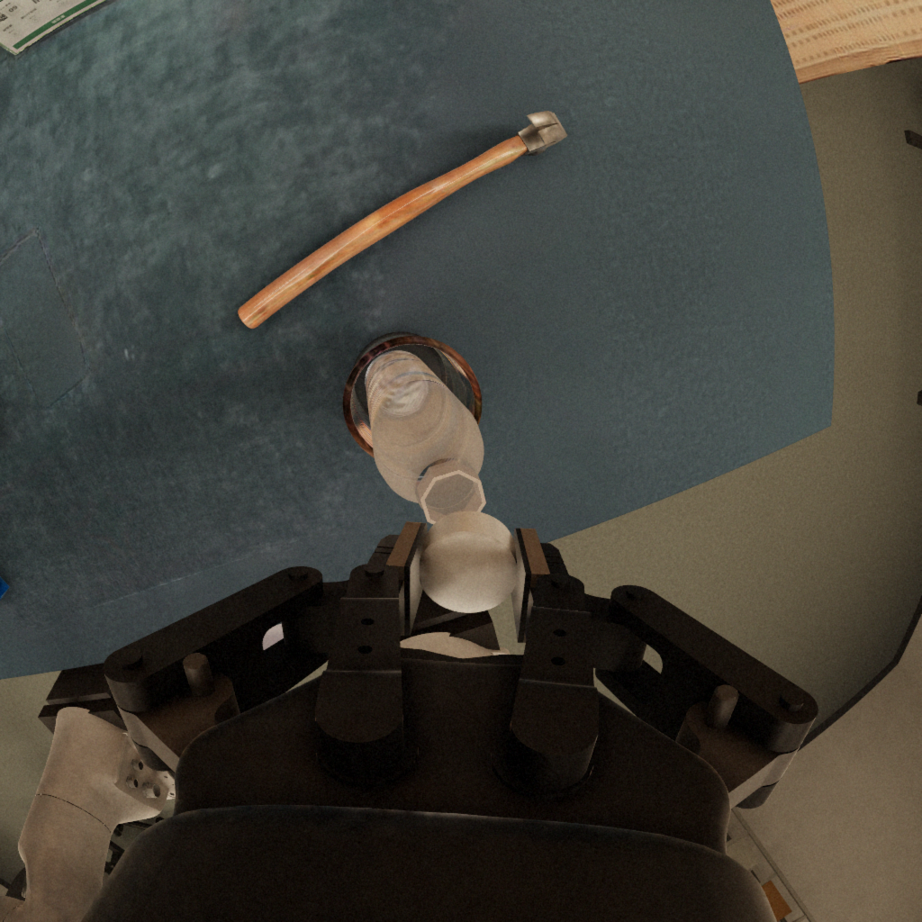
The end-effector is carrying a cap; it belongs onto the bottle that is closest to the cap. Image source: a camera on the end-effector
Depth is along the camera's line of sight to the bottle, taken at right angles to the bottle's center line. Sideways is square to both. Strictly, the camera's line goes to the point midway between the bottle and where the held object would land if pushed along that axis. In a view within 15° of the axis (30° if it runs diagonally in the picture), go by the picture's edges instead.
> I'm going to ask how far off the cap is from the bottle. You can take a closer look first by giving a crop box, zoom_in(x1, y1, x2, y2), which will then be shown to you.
zoom_in(330, 450, 540, 660)
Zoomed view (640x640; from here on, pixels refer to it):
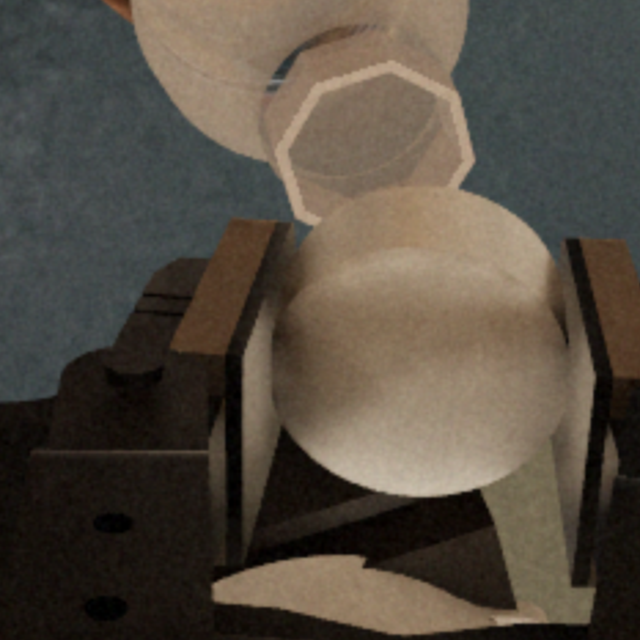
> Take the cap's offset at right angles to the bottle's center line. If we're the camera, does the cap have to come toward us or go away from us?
toward us
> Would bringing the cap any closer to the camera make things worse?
No
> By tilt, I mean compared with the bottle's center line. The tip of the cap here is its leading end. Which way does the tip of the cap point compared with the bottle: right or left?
Right
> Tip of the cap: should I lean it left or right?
Left.
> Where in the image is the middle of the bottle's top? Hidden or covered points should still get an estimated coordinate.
[376, 156]
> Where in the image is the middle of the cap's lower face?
[423, 310]
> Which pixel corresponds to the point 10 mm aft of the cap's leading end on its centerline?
[419, 362]
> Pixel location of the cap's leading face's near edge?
[371, 192]
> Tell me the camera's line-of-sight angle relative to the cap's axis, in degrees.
31.9 deg
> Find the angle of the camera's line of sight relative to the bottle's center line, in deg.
27.9 deg
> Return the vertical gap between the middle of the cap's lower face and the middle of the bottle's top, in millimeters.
26.4 mm
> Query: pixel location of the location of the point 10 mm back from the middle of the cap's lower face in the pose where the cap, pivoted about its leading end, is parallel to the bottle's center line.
[446, 361]
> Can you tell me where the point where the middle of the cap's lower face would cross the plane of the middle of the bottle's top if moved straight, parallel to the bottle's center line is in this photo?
[373, 201]
